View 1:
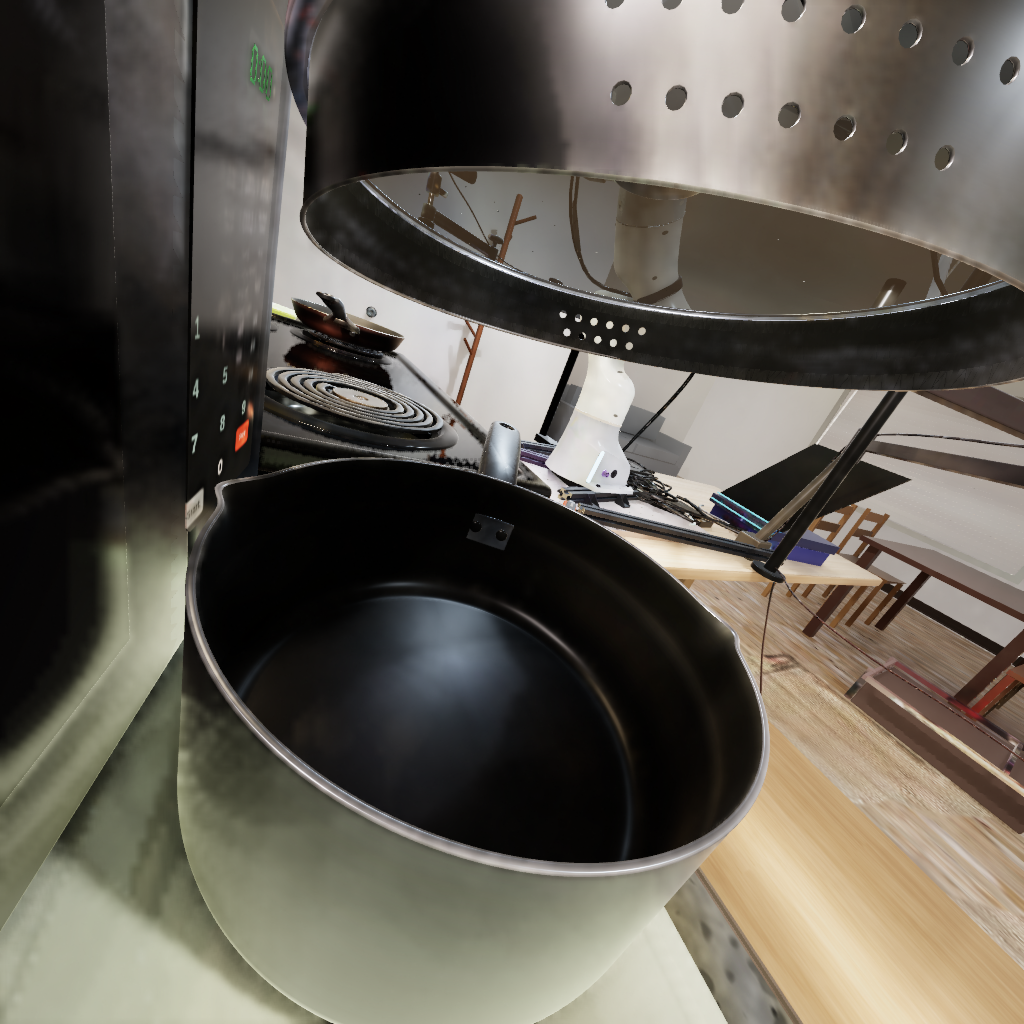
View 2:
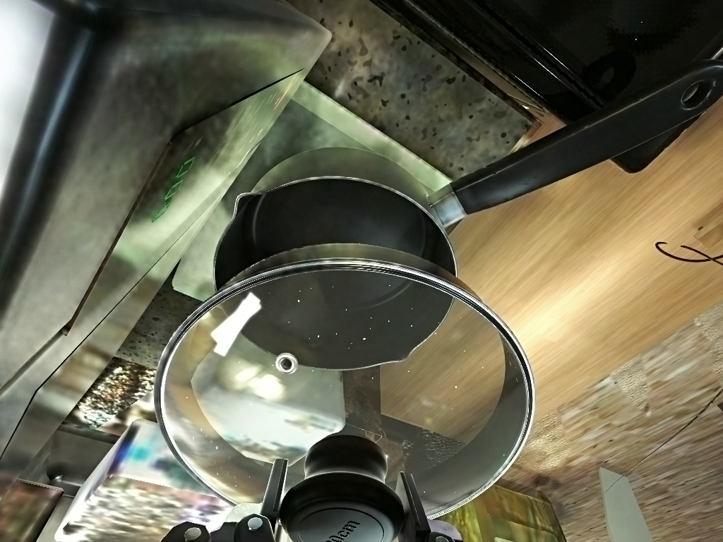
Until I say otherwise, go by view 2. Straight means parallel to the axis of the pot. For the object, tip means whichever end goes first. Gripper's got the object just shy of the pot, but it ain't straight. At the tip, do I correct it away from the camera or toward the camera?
Toward
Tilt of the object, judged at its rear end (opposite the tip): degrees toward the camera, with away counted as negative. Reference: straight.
9°
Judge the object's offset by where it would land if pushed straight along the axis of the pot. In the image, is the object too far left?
No
